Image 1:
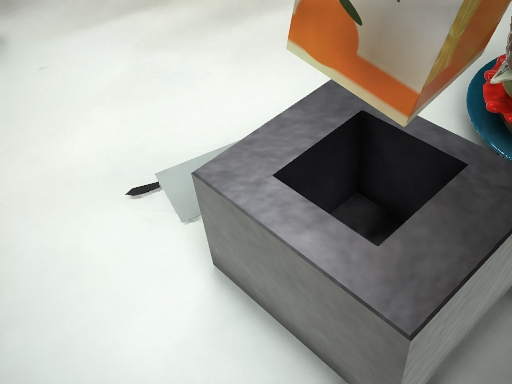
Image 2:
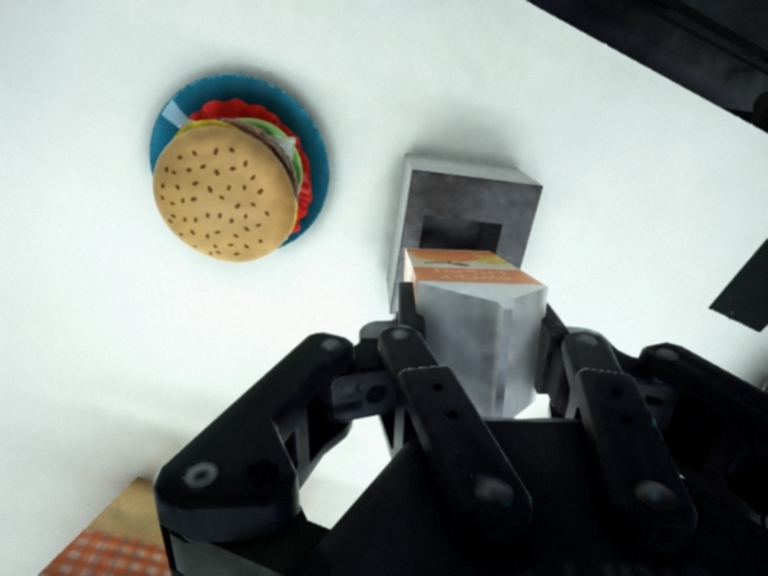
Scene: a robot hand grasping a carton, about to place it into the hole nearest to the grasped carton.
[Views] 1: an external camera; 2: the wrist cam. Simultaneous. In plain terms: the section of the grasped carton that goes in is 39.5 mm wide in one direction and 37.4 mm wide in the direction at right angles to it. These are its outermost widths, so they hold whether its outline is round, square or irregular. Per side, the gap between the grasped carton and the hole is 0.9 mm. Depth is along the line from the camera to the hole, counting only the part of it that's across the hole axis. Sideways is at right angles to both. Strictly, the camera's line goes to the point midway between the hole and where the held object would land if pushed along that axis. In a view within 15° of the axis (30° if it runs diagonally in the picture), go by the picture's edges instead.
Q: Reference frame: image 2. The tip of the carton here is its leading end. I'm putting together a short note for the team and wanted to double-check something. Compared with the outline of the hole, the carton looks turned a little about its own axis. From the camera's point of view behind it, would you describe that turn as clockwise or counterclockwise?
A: Counterclockwise

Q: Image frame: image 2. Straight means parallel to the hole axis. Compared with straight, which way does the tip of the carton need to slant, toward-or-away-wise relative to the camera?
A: Toward the camera

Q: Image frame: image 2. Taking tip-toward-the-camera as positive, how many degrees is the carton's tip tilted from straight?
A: -13 degrees
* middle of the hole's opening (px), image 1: (369, 170)
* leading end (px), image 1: (385, 52)
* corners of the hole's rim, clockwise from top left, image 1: (272, 175), (362, 109), (468, 164), (377, 247)
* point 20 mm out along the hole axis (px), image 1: (373, 116)
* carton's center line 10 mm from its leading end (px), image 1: (398, 20)
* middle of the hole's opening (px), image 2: (456, 255)
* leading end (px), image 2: (445, 288)
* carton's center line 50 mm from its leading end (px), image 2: (463, 317)
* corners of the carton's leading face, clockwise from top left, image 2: (405, 248), (490, 250), (484, 327), (401, 325)
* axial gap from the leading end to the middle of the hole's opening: 32.7 mm
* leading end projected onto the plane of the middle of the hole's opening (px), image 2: (435, 261)
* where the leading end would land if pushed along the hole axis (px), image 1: (377, 145)

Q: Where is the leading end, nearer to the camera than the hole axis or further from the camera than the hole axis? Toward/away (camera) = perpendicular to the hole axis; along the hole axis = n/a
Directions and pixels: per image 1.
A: further

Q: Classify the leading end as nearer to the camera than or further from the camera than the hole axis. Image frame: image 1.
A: further
